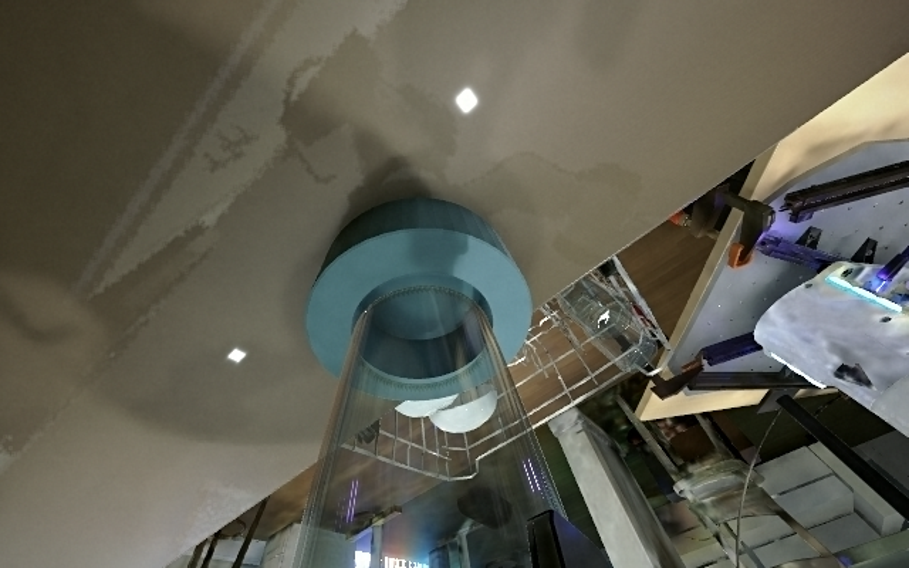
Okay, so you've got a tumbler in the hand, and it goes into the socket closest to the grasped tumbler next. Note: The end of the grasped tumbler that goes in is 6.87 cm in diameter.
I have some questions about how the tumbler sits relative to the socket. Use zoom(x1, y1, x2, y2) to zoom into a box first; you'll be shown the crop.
zoom(110, 48, 630, 568)
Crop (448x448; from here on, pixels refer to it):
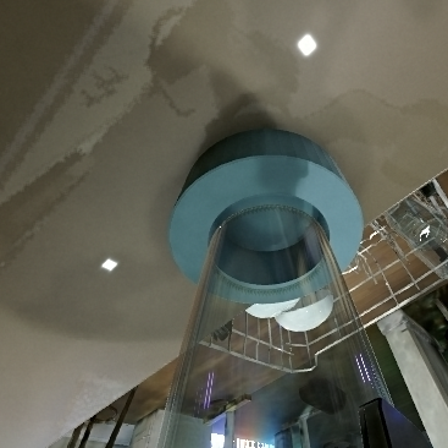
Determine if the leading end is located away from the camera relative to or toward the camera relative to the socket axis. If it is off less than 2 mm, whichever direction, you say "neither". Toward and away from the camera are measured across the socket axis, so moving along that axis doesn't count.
toward
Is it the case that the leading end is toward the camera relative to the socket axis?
yes
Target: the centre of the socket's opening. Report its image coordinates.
[270, 244]
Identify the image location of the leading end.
[269, 252]
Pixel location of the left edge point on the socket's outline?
[208, 250]
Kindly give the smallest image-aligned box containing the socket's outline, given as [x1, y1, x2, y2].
[208, 193, 329, 284]
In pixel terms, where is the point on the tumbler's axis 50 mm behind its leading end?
[275, 338]
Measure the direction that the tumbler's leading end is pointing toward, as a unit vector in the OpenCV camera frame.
[-0.13, -0.55, 0.83]
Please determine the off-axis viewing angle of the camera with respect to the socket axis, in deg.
42 degrees
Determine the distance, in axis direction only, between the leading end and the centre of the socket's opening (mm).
9.3 mm
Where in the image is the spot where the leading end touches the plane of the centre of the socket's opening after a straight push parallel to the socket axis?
[269, 241]
